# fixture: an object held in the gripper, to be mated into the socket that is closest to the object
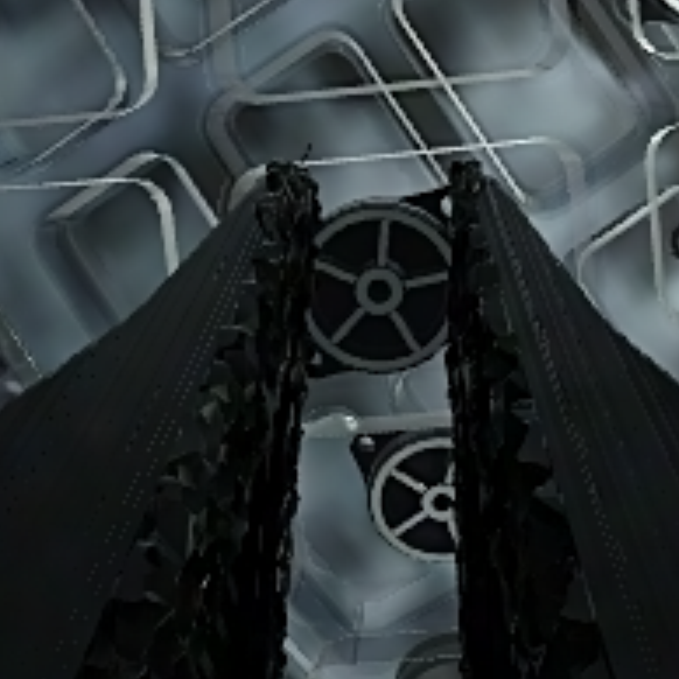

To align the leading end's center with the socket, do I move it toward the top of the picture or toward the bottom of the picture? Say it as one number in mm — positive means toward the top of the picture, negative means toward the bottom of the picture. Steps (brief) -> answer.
Leading end at (381, 280), socket at (413, 265)
Gap along the axis ≈ 2.9 mm
Pushed straight in, it lands at (382, 275)
Its miss has a component of 10.2 px toward the bottom of the picture
Scale that way ≈ 8.53 px/mm
Offset = 10.2 / 8.53 = 1.2 mm
=> 1.2

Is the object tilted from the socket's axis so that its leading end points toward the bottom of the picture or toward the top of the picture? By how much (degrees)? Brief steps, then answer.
Leading end at (381, 280)
10 mm back along its center line: (377, 297)
If it were straight, that would be at (377, 299)
The difference has a component of 2.6 px toward the top of the picture
At about 9.57 px/mm, that's 2.6 / 9.57 = 0.3 mm
Its back end leans asin(0.3 / 10) = 2° that way, so its leading end points toward the bottom of the picture
=> down, 2 deg

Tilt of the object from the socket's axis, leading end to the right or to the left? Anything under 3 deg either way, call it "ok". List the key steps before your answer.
Leading end at (381, 280)
10 mm back along its center line: (377, 297)
If it were straight, that would be at (377, 299)
The difference has a component of 0.1 px to the right
At about 9.9 px/mm, that's 0.1 / 9.9 = 0.0 mm
Its back end leans asin(0.0 / 10) = 0° that way
=> ok

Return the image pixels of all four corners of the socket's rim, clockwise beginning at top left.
(219, 167), (584, 130), (604, 354), (247, 389)

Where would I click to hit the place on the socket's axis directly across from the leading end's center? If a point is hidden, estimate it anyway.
(413, 270)

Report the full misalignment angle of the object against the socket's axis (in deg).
2 deg
